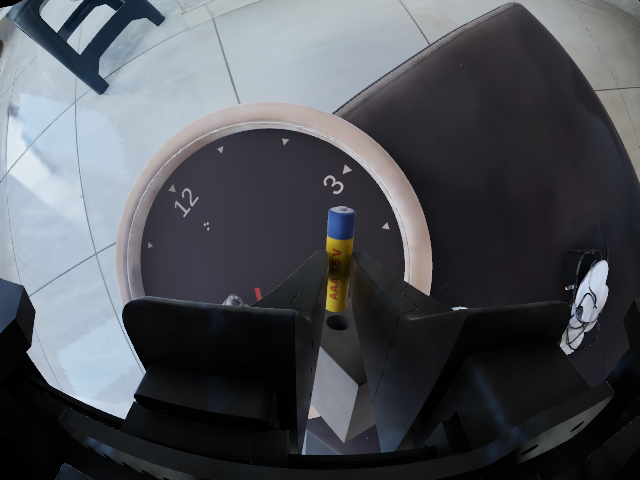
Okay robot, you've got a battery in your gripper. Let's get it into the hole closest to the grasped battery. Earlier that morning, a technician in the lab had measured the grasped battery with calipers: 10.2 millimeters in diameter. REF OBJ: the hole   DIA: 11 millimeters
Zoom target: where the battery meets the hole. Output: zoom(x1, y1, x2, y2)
zoom(280, 230, 410, 360)
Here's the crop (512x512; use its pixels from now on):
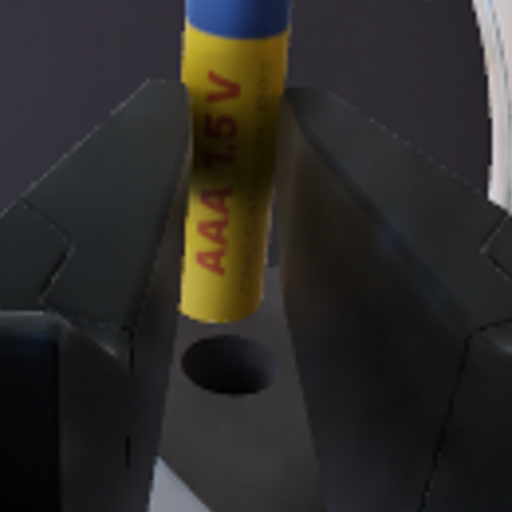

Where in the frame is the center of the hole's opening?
(230, 364)

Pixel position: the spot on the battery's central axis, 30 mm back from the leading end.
(235, 50)

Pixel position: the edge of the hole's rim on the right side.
(279, 368)

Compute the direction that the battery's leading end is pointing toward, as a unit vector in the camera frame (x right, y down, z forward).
[-0.04, 0.93, 0.37]

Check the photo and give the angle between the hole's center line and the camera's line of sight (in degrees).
52°

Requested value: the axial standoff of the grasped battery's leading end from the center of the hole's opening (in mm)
7 mm

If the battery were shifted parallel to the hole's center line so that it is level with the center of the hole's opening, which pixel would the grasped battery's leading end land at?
(210, 346)

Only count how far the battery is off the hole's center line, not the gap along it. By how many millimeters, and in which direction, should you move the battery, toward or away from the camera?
3 mm toward the camera

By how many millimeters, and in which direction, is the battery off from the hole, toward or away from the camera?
3 mm away from the camera
